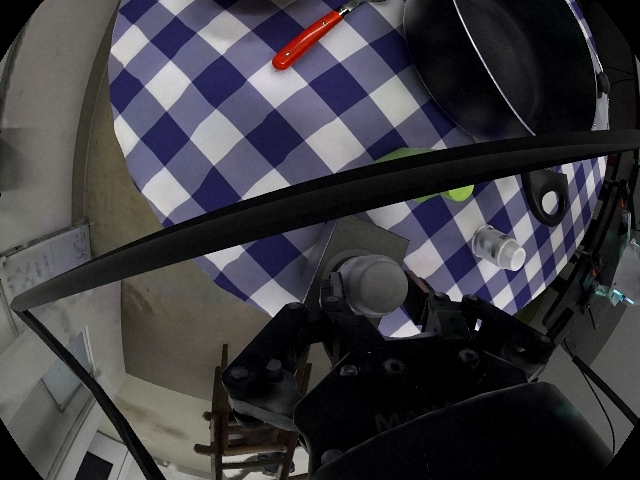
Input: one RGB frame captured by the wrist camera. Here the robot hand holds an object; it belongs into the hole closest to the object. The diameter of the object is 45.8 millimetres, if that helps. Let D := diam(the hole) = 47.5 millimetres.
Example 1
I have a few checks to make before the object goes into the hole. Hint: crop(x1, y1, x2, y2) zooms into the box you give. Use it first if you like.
crop(290, 250, 420, 380)
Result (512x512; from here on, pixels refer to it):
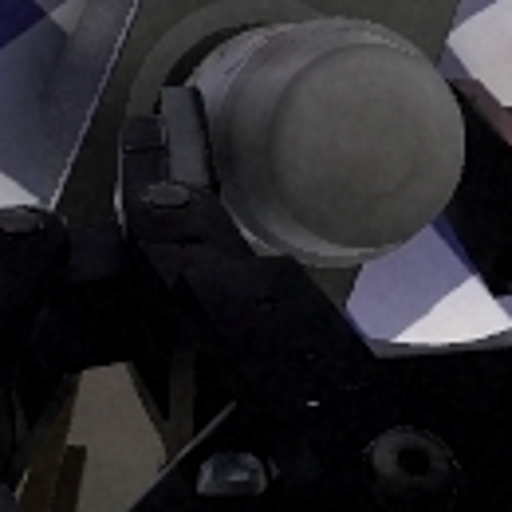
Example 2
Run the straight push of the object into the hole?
No. Swing the object's rear end 5° right, pivoting on its leading end. Move the object 2.1 mm left and 0.6 mm toward the top of the picture. Then push it straight in.
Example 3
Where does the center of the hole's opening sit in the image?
(259, 130)
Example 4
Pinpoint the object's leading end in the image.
(284, 136)
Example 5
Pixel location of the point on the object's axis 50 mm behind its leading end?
(339, 142)
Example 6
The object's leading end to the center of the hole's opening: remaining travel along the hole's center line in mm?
Can't tell exactly from nearly end-on: roughly 8 to 30 mm. A side view would help.
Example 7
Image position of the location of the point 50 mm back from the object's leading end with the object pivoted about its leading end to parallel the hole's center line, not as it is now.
(367, 148)
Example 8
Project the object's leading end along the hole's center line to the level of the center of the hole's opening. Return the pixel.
(269, 133)
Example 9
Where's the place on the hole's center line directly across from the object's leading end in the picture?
(274, 133)
